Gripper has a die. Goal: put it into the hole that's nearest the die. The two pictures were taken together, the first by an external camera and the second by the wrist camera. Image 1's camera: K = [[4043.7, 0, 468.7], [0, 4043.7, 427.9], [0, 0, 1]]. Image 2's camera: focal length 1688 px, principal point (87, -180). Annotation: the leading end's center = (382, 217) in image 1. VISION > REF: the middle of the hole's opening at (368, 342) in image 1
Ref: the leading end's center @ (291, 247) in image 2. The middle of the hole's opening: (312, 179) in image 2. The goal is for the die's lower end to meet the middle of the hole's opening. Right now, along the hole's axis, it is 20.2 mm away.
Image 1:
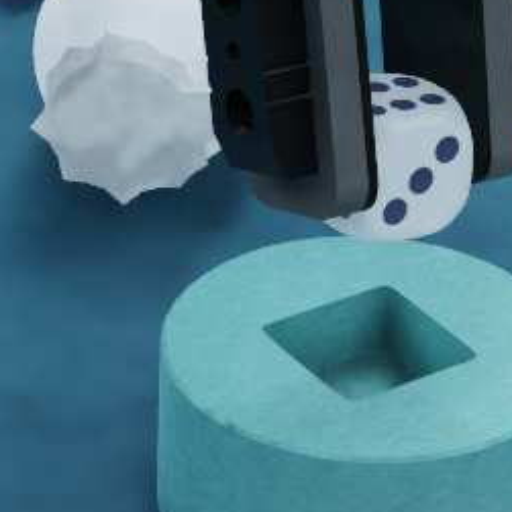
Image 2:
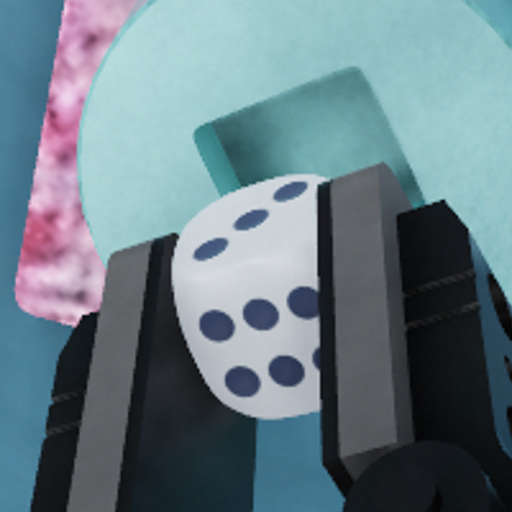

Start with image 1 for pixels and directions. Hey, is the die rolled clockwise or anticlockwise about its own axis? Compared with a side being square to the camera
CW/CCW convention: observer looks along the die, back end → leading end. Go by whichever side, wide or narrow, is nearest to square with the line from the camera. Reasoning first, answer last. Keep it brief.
Across its leading end, its midline runs from (327, 230) to (436, 204)
Square to the camera, that would run from (318, 214) to (447, 220)
So it's rolled about 34° anticlockwise
Final answer: anticlockwise
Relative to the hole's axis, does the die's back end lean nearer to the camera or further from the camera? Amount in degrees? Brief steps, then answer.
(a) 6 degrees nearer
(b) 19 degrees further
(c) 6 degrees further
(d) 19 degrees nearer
If it were straight, the die would be seen about 59° from end-on
It's seen about 65° from end-on
Its back end leans 65 - 59 = 6° further from the camera, so its leading end points nearer to the camera
Final answer: c
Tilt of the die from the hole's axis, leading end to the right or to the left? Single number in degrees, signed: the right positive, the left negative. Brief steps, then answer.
Leading end at (382, 217)
10 mm back along its center line: (385, 149)
If it were straight, that would be at (386, 153)
The difference has a component of 0.9 px to the left
At about 7.44 px/mm, that's 0.9 / 7.44 = 0.1 mm
Its back end leans asin(0.1 / 10) = 1° that way, so its leading end points to the right
Final answer: 1
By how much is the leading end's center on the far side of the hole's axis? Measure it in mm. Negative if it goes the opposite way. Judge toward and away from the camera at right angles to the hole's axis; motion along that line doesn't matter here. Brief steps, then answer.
Image 1: leading end at (382, 217), hole at (368, 342)
Image 2: leading end at (291, 247), hole at (312, 179)
Let g be the gap along the axis, d the offset away from image 1's camera, and s the offset to the right in image 1
s ≈ 0.9 mm
In image 1 it looks 17.0 mm out along the axis: 0.84 g + 0.54 d = 17.0
In image 2 it looks 7.6 mm out along the axis: 0.38 g + 0.92 d - 0.05 s = 7.6
Solving: g = 20.3 mm, d = -0.1 mm
Final answer: -0.1
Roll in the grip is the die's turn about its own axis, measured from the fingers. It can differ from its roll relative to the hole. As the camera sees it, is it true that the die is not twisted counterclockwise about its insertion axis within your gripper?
Yes
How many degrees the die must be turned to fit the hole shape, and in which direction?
3° counterclockwise
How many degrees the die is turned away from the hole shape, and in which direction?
3° clockwise
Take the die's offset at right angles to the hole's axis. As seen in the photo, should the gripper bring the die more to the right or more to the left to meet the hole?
It should bring it more to the left.
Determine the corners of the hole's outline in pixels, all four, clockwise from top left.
(256, 327), (387, 283), (481, 356), (348, 403)
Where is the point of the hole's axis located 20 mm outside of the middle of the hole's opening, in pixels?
(375, 218)
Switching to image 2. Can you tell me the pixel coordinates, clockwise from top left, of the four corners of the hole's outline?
(187, 130), (360, 61), (440, 229), (266, 292)
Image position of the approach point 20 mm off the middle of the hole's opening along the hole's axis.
(300, 249)
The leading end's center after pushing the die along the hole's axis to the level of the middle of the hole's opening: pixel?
(305, 176)
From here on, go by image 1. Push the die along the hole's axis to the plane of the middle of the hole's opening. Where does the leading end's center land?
(375, 342)
